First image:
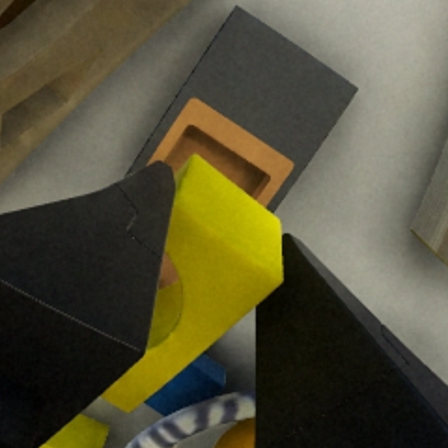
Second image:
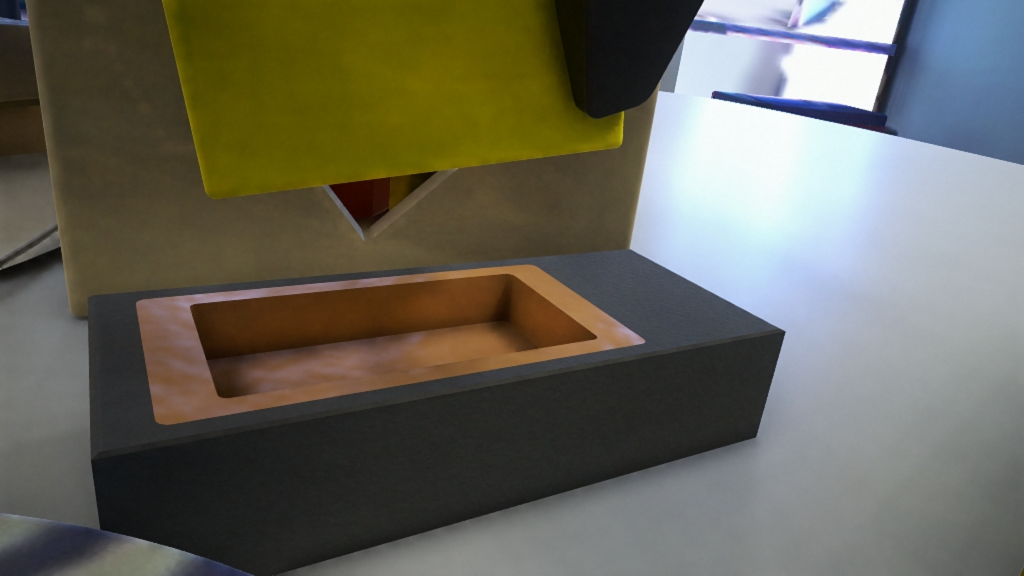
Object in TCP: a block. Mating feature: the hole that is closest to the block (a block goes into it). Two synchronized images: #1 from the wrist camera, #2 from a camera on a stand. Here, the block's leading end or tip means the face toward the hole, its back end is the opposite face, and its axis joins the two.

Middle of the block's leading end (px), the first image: (168, 261)
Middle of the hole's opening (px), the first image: (178, 226)
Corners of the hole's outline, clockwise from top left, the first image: (189, 122), (272, 177), (170, 317), (93, 269)
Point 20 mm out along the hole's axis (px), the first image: (172, 247)
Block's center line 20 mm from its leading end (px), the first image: (156, 303)
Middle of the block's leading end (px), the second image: (409, 144)
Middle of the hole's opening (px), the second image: (399, 321)
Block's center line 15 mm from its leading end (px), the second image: (402, 44)
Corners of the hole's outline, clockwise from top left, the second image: (188, 304), (511, 273), (600, 338), (218, 400)
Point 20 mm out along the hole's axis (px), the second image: (404, 210)
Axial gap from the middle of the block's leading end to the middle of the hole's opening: 31 mm
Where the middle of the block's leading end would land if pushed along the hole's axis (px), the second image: (399, 322)
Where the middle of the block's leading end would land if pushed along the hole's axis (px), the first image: (179, 226)
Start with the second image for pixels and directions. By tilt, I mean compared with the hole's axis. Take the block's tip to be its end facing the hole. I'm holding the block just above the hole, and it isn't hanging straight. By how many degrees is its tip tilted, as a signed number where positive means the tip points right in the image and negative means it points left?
7°
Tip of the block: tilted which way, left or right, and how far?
7° to the right
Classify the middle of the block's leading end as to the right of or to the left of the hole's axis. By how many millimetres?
0 mm
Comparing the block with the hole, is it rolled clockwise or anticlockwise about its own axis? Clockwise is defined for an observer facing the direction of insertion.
Clockwise
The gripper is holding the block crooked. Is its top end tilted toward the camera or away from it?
toward
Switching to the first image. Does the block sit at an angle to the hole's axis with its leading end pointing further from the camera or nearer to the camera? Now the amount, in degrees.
Nearer, 9°
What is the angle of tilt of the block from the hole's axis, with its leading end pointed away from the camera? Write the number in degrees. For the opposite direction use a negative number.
-9
